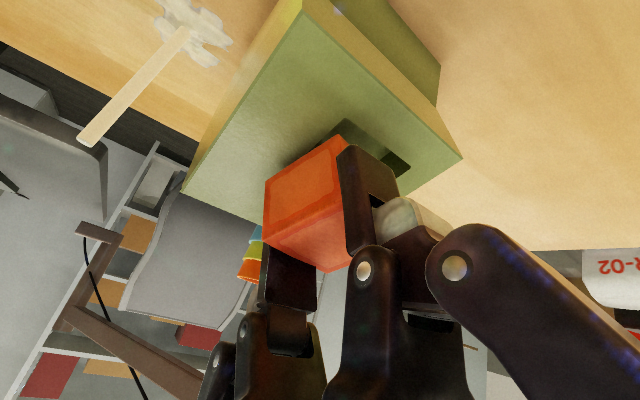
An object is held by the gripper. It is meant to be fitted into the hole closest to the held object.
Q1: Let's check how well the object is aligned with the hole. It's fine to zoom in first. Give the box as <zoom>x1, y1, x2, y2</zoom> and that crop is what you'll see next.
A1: <zoom>150, 10, 460, 320</zoom>
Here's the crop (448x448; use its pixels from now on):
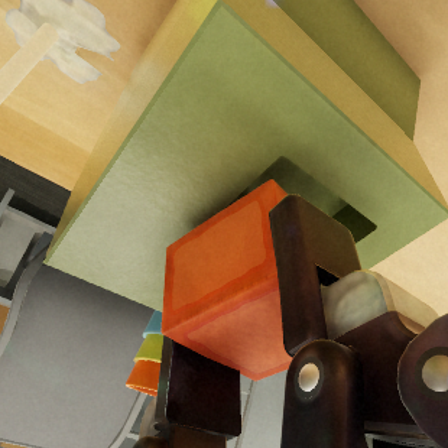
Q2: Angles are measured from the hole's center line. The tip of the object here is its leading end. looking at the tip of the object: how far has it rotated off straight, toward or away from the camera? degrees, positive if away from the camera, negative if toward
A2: -3°
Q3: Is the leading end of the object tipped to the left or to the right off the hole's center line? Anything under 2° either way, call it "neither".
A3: neither
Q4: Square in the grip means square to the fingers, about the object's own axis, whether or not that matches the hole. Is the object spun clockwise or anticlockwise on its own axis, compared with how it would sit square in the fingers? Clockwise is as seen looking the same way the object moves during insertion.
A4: Clockwise
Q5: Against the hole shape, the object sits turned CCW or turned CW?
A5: CW
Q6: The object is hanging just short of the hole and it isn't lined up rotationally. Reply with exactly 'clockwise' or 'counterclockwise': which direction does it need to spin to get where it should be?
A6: counterclockwise
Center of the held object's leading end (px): (258, 249)
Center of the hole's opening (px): (283, 234)
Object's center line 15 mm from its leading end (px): (262, 292)
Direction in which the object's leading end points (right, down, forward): [-0.05, -0.78, 0.62]
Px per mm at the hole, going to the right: 3.4
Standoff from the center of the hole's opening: 5 mm
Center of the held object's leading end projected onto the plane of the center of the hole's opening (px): (257, 236)
